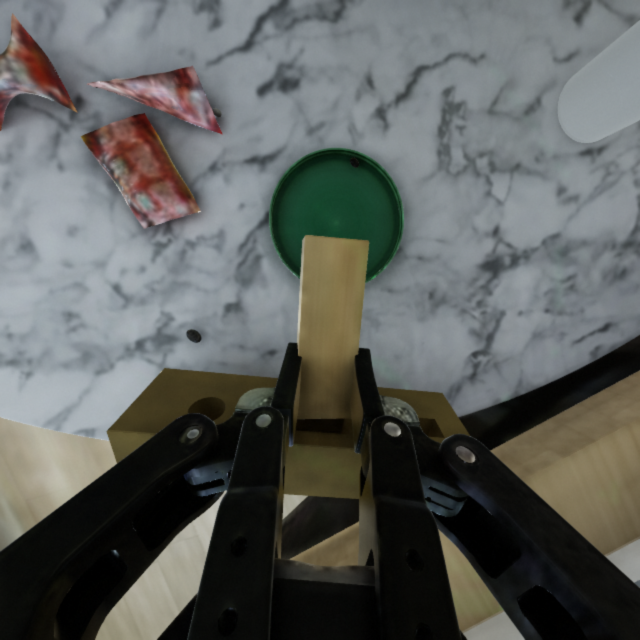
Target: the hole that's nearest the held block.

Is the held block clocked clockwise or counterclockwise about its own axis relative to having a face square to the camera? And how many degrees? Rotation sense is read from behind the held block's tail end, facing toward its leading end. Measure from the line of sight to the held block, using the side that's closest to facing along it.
counterclockwise, 10.5 deg

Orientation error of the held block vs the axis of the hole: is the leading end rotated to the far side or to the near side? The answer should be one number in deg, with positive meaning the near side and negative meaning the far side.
13.8

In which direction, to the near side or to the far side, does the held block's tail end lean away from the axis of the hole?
far side

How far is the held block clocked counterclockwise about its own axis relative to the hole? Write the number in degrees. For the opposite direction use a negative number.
6.1

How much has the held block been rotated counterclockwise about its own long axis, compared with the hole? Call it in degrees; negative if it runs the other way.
6.1

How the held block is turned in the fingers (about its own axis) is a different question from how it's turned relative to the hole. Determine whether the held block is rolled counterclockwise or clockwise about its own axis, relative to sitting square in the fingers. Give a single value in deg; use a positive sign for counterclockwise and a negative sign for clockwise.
8.9

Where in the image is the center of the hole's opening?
(320, 418)

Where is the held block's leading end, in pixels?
(321, 410)

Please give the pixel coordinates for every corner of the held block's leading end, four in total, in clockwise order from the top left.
(293, 402), (344, 402), (352, 419), (294, 419)

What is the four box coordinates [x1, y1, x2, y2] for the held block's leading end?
[293, 402, 352, 419]

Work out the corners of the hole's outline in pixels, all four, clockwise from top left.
(293, 403), (346, 408), (350, 434), (290, 430)

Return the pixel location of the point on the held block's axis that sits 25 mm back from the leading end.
(325, 358)

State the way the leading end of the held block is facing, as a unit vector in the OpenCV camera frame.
[-0.07, 0.98, 0.18]

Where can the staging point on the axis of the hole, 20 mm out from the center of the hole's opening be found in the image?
(325, 384)

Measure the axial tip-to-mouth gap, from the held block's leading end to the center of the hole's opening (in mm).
4 mm

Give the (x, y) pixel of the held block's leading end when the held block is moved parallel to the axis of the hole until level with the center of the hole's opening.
(320, 417)
